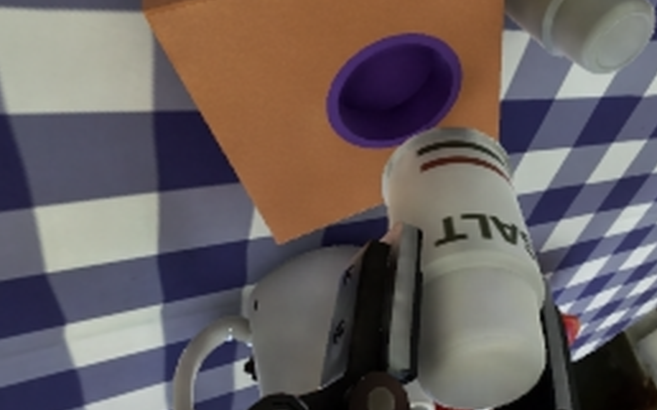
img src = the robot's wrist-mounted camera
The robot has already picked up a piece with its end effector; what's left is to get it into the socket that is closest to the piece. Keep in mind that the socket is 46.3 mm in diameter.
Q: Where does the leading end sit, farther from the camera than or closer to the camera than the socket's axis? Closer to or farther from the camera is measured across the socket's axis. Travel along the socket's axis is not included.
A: farther
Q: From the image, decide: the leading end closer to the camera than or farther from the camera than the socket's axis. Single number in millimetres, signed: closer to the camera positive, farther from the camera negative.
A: -10.4
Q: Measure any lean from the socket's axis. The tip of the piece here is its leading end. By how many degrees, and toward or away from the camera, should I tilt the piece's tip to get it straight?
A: 18.1 degrees, toward the camera.
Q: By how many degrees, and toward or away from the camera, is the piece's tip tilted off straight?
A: 18.1 degrees, away from the camera.
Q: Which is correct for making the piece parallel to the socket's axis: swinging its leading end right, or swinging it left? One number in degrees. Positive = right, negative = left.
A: -12.2
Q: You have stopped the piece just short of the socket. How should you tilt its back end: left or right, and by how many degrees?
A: Right, 12.2°
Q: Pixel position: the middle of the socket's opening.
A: [398, 95]
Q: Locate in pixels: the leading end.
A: [447, 179]
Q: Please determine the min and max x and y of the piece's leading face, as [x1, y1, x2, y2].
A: [381, 124, 510, 227]
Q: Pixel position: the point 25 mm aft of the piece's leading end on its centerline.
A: [457, 231]
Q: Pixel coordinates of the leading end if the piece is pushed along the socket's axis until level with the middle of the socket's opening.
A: [408, 111]
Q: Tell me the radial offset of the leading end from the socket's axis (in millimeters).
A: 10.4
